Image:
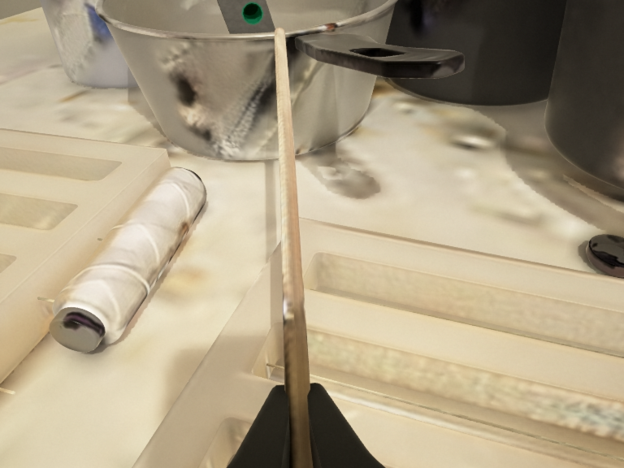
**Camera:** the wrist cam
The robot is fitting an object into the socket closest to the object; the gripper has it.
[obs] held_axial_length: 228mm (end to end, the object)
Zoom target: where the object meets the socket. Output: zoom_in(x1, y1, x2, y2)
zoom_in(210, 0, 310, 100)
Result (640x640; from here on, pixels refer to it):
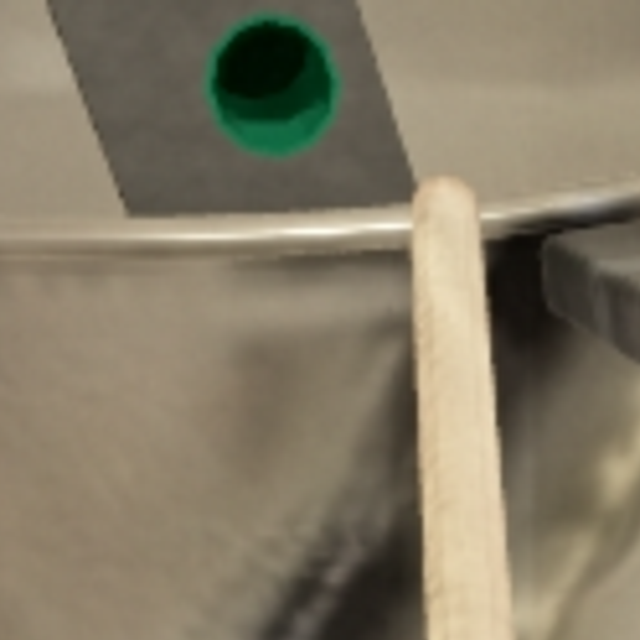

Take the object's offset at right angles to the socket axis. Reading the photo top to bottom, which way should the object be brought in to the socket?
Toward the bottom

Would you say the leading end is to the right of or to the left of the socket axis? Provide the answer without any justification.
Right

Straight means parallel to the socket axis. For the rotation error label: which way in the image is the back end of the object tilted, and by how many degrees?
Left, 8°

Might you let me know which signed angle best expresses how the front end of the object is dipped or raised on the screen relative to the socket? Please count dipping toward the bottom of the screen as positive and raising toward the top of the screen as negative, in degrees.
-4°

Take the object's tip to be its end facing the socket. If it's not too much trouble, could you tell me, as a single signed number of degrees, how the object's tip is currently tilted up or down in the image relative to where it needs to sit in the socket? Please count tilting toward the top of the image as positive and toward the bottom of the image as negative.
+4°

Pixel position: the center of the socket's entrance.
(272, 86)

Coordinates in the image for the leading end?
(444, 207)

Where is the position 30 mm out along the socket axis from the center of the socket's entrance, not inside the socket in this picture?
(311, 176)

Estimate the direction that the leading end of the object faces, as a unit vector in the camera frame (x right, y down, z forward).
[-0.06, -0.65, 0.75]

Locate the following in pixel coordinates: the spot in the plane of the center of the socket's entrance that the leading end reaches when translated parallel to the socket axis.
(348, 25)
